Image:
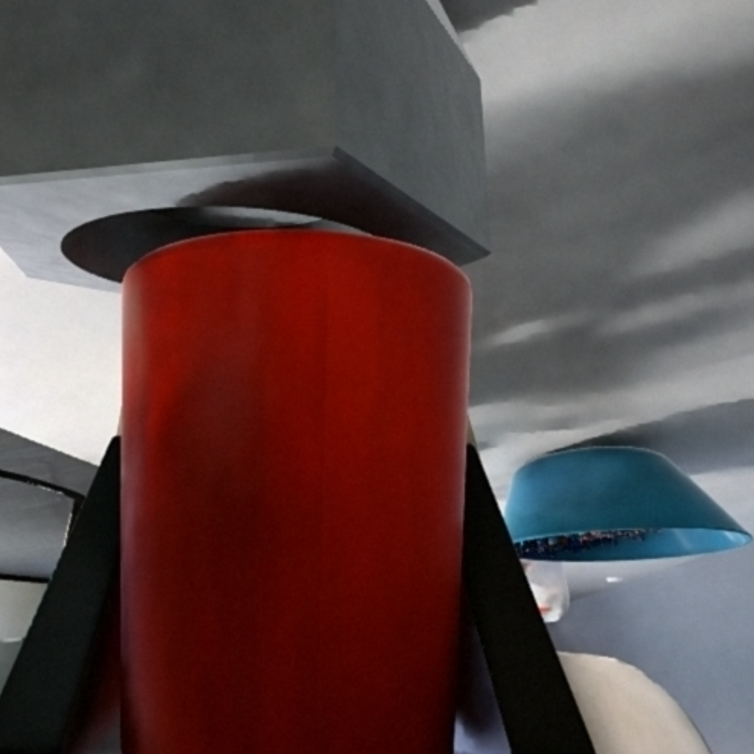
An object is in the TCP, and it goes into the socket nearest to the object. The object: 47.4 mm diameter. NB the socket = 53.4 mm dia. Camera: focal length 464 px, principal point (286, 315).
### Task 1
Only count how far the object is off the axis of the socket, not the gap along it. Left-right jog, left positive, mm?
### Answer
9.8 mm
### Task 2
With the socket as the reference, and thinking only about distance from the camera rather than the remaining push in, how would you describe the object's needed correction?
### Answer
Further from the camera
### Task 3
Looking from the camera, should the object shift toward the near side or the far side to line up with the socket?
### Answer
Far side
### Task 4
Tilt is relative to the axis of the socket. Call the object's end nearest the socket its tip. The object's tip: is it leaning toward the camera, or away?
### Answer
away
